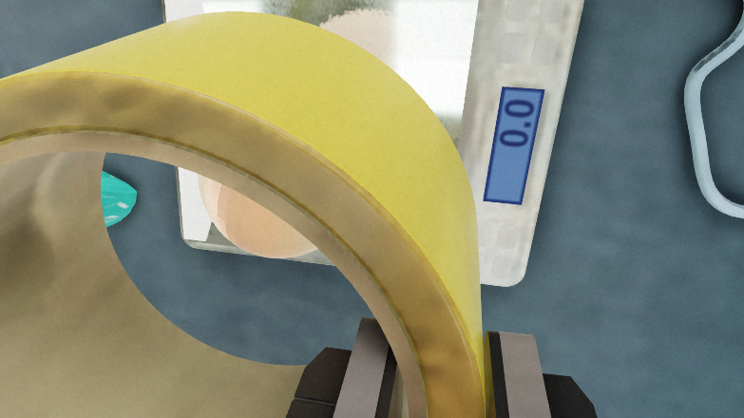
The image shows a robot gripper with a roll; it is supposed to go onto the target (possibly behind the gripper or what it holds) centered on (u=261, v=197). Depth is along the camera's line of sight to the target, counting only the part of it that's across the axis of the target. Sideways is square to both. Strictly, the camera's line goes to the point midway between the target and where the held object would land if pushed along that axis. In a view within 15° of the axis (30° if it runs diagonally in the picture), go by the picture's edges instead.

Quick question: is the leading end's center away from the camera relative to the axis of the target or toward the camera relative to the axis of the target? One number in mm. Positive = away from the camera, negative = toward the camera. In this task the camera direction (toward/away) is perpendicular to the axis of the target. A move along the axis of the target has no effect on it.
2.7
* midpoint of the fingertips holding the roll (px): (441, 404)
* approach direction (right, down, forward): [0.18, -0.40, 0.90]
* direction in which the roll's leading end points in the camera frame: [0.19, -0.38, 0.90]

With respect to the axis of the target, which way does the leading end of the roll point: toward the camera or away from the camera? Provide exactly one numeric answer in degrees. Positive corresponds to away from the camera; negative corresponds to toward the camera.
1
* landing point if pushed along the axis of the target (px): (268, 212)

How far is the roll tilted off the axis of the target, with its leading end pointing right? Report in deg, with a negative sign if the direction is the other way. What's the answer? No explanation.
1

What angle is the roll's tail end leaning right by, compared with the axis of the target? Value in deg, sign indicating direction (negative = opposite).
-1
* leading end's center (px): (257, 229)
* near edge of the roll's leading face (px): (372, 53)

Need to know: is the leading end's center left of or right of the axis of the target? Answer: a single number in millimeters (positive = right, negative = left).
3.4
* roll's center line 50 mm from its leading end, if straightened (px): (158, 390)
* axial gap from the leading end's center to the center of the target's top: 8.5 mm
